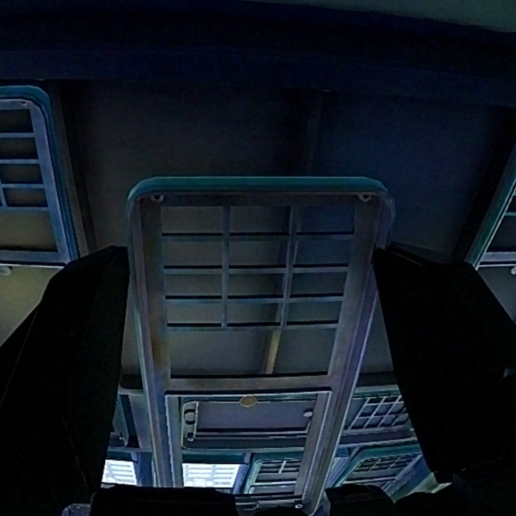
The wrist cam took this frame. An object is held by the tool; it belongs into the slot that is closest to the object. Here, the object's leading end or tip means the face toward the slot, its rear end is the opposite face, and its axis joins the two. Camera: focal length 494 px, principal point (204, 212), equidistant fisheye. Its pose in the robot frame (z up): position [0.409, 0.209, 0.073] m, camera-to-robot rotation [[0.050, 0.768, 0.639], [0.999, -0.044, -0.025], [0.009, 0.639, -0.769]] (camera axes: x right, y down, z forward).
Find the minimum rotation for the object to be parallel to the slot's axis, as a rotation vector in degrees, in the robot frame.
[0, 13, 0]
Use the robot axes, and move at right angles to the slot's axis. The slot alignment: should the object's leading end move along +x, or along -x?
-x
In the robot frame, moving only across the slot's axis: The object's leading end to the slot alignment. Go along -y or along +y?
-y
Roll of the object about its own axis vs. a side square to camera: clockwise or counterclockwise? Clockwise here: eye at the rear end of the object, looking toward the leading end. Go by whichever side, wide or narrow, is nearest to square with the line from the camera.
clockwise
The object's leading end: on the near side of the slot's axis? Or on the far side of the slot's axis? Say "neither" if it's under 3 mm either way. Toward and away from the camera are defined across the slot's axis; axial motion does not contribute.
far side
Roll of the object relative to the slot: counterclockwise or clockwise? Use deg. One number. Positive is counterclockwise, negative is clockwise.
1
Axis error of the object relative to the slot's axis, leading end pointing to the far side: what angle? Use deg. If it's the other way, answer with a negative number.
13
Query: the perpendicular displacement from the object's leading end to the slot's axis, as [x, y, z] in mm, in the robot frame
[-8.8, -16.5, 0.0]
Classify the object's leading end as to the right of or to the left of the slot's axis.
right
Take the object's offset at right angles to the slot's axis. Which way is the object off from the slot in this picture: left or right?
right
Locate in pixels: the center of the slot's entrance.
(188, 281)
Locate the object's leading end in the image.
(248, 392)
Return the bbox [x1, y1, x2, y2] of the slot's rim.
[54, 69, 316, 392]
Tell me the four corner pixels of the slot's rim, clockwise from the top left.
(54, 70), (316, 69), (262, 392), (119, 391)
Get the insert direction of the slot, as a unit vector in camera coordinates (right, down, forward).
[-0.01, -0.64, 0.77]
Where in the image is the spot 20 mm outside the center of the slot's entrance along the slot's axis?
(187, 333)
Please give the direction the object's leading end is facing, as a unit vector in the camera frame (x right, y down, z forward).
[0.00, -0.45, 0.89]
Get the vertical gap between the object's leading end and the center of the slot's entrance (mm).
35 mm
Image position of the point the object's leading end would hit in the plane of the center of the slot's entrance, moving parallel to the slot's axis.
(241, 297)
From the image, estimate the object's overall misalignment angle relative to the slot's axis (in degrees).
13°
